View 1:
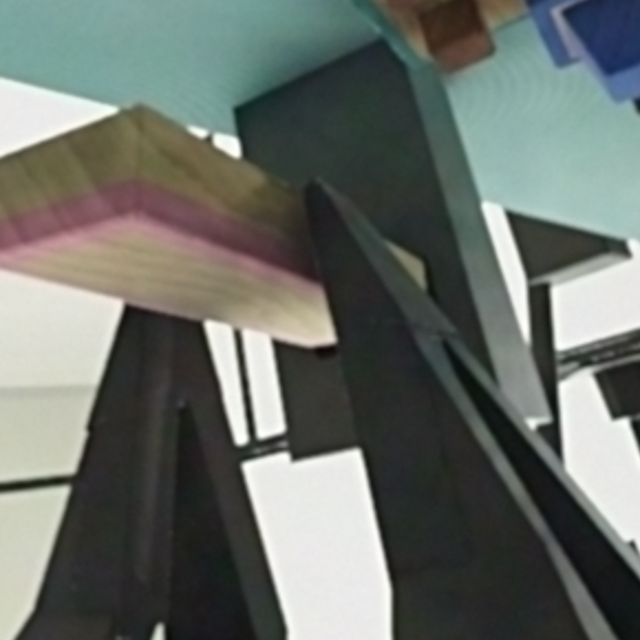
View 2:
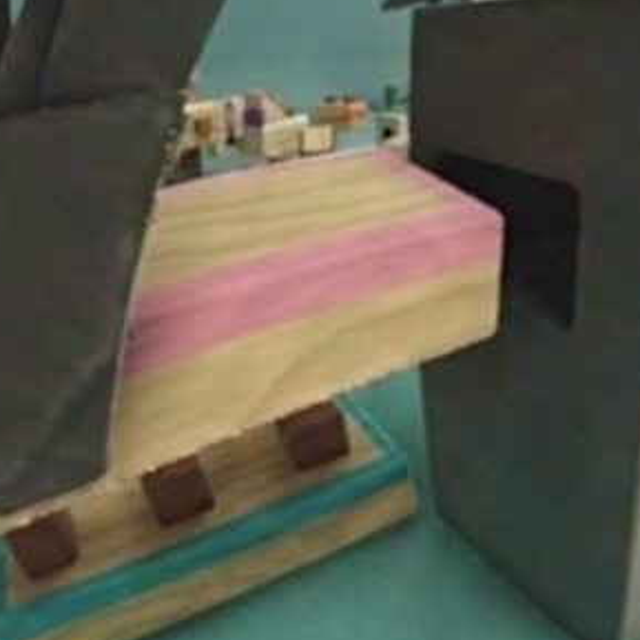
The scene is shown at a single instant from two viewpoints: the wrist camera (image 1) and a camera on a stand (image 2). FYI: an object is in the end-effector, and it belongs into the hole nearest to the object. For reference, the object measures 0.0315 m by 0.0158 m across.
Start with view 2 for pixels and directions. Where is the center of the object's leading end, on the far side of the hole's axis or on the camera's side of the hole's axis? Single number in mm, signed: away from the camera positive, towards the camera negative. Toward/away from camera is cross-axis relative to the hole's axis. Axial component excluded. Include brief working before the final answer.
View 2: leading end at (432, 229), hole at (492, 229)
View 1: leading end at (364, 303), hole at (369, 307)
Let g be the gap along the axis, d the offset away from view 2's camera, and s the offset downward in view 2
s ≈ -1.6 mm
In view 2 it looks 7.8 mm out along the axis: 0.83 g + 0.56 d + 0.01 s = 7.8
In view 1 it looks 1.5 mm out along the axis: 0.42 g - 0.56 d + 0.71 s = 1.5
Solving: g = 8.4 mm, d = 1.6 mm
Answer: 1.6
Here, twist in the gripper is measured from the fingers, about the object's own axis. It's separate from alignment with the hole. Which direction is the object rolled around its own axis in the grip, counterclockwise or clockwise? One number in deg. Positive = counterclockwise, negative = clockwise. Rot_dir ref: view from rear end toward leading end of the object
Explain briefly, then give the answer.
Across its leading end, its midline runs from (432, 283) to (433, 172)
Square in the fingers, that would run from (435, 285) to (429, 170)
So it's rolled about 7° clockwise
Answer: -7
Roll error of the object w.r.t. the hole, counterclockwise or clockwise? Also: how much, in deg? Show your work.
Across its leading end, its midline runs from (432, 283) to (433, 172)
Matched to the hole, that would run from (435, 285) to (430, 170)
So it's rolled about 7° clockwise
Answer: 7° clockwise
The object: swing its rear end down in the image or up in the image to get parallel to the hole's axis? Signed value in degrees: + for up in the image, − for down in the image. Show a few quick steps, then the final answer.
Leading end at (432, 229)
30 mm back along its center line: (208, 291)
If it were straight, that would be at (206, 283)
The difference has a component of 8.4 px down in the image
At about 9.2 px/mm, that's 8.4 / 9.2 = 0.9 mm
Its rear end leans asin(0.9 / 30) = 2° that way, so its leading end points up in the image
Answer: 2
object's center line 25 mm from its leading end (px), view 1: (312, 284)
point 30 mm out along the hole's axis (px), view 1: (312, 288)
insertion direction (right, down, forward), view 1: [0.52, 0.29, 0.80]
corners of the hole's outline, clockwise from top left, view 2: (430, 146), (582, 187), (573, 334), (432, 259)
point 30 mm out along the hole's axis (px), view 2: (280, 278)
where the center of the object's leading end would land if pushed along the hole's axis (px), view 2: (484, 219)
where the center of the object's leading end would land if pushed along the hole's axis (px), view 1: (378, 308)
